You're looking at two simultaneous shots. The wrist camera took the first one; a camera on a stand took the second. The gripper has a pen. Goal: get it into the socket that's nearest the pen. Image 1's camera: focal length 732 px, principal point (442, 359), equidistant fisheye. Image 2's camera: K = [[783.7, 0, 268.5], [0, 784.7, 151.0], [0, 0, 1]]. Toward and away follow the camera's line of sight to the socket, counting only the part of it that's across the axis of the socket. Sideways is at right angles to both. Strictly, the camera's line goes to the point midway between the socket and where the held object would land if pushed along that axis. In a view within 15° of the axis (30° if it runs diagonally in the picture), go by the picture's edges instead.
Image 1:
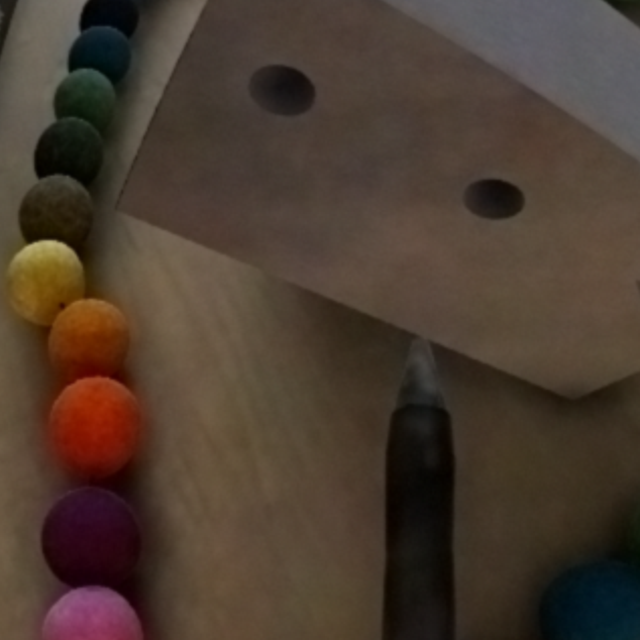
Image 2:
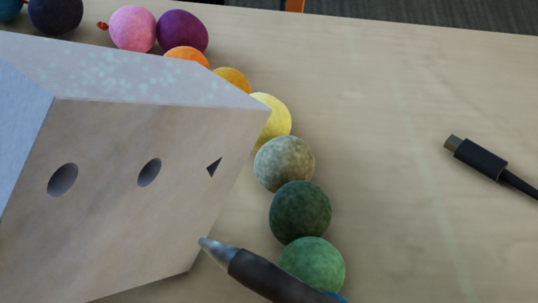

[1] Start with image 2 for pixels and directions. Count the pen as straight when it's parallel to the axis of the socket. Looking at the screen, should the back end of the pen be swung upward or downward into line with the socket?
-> downward

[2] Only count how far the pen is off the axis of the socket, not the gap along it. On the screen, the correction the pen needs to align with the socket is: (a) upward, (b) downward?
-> (a) upward

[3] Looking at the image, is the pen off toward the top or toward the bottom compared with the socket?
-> It's off toward the bottom of the image.

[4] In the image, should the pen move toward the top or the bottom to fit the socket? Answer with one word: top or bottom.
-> top

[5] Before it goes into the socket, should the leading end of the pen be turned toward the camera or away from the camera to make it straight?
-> away

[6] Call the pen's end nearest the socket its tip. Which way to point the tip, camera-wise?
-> Away from the camera.

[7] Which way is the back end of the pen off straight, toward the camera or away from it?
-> Away from the camera, by 3°.

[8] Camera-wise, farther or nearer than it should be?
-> Nearer
